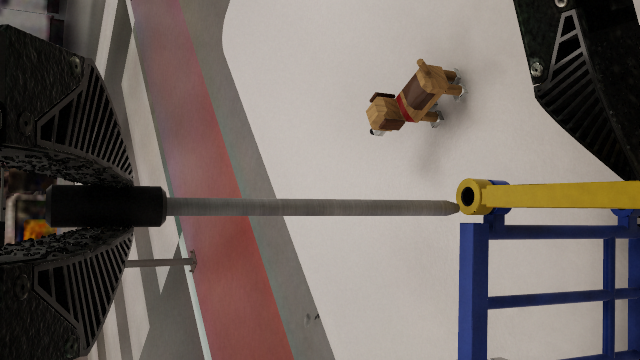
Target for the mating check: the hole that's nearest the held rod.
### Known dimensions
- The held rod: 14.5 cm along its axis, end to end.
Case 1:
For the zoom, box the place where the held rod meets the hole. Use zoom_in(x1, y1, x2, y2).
zoom_in(370, 160, 480, 270)
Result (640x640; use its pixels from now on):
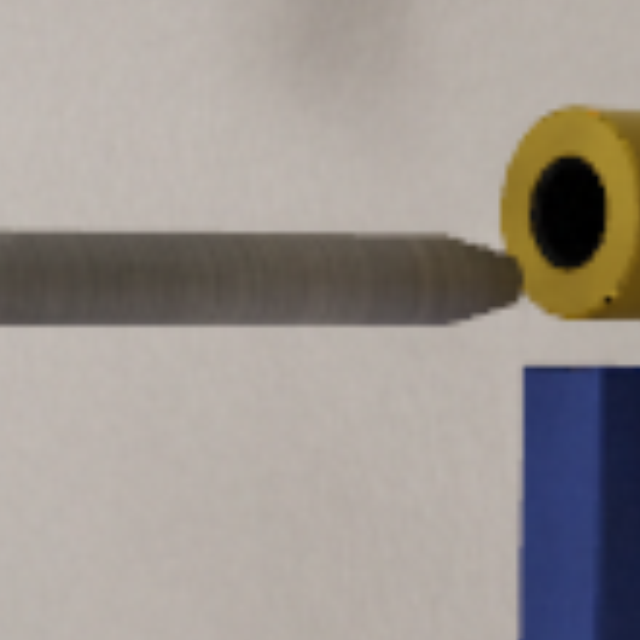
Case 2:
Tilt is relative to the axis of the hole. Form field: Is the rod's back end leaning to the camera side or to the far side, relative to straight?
The back end leans 7° to the far side.
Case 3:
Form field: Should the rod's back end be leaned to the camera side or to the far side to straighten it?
The back end should be leaned 7° to the camera side.
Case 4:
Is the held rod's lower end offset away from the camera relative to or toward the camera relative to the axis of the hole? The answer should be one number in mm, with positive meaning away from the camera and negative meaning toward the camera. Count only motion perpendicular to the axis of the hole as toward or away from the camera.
2.5
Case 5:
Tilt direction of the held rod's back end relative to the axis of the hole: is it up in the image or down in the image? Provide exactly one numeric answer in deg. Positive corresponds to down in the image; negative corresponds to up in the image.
1
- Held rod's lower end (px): (508, 280)
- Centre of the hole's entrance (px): (567, 212)
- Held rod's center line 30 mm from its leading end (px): (102, 278)
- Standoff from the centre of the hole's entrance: 2.7 mm
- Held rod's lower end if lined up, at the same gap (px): (535, 211)
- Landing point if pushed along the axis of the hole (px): (540, 281)
